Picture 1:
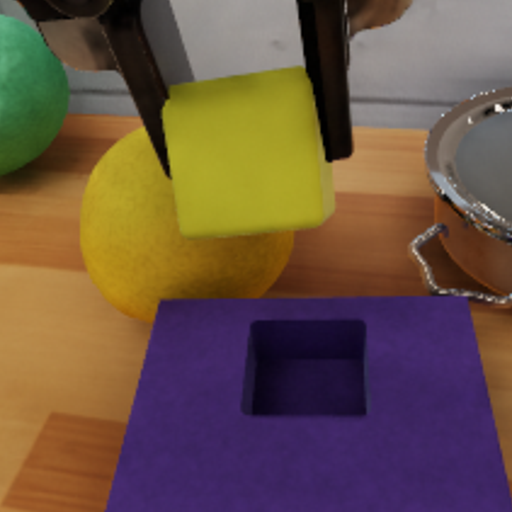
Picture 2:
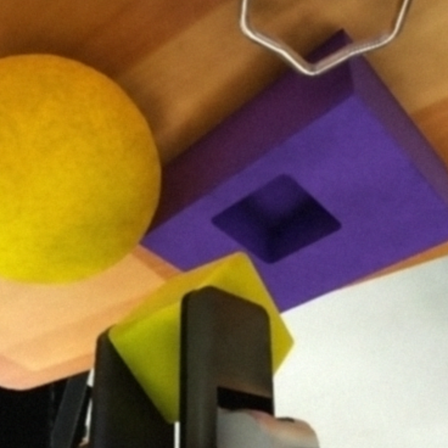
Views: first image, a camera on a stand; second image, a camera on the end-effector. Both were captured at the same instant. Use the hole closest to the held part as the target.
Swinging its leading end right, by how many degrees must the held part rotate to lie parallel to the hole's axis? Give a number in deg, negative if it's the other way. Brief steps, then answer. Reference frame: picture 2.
Leading end at (230, 309)
20 mm back along its center line: (193, 350)
If it were straight, that would be at (228, 376)
The difference has a component of 33.4 px left
At about 4.04 px/mm, that's 33.4 / 4.04 = 8.3 mm
Its rear end leans asin(8.3 / 20) = 25° that way, so its leading end points right
Answer: -25
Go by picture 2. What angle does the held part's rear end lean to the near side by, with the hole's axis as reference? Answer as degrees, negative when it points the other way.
23
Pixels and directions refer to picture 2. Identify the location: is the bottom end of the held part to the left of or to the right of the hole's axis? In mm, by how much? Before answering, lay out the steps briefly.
Leading end at (230, 309), hole at (276, 223)
Gap along the axis ≈ 34.0 mm
Pushed straight in, it lands at (233, 217)
Its miss has a component of 42.5 px left
Scale that way ≈ 3.22 px/mm
Offset = 42.5 / 3.22 = 13.2 mm
Answer: left, 13.2 mm
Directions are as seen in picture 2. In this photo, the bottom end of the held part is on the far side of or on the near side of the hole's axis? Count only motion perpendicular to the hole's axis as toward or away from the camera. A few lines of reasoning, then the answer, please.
Picture 2: leading end at (230, 309), hole at (276, 223)
Picture 1: leading end at (264, 227), hole at (306, 364)
Let g be the gap along the axis, d the offset away from picture 2's camera, and s the offset to the right in picture 2
s ≈ -13.2 mm
In picture 2 it looks 22.5 mm out along the axis: 0.74 g + 0.67 d + 0.04 s = 22.5
In picture 1 it looks 30.2 mm out along the axis: 0.63 g - 0.56 d - 0.54 s = 30.2
Solving: g = 33.9 mm, d = -3.1 mm
Answer: near side
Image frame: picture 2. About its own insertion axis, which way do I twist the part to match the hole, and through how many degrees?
Counterclockwise, through 4 degrees.
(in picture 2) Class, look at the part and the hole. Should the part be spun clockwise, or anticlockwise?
anticlockwise
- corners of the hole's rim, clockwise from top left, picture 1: (250, 320), (365, 319), (371, 416), (239, 415)
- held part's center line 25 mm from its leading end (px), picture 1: (249, 105)
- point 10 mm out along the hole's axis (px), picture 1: (304, 337)
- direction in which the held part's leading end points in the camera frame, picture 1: [0.11, 0.96, 0.26]
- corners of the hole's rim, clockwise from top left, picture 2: (207, 220), (285, 171), (344, 226), (268, 265)
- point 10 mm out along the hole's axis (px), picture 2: (277, 248)
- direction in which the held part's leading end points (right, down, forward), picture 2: [0.48, -0.48, 0.74]
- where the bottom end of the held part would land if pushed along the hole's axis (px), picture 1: (276, 332)
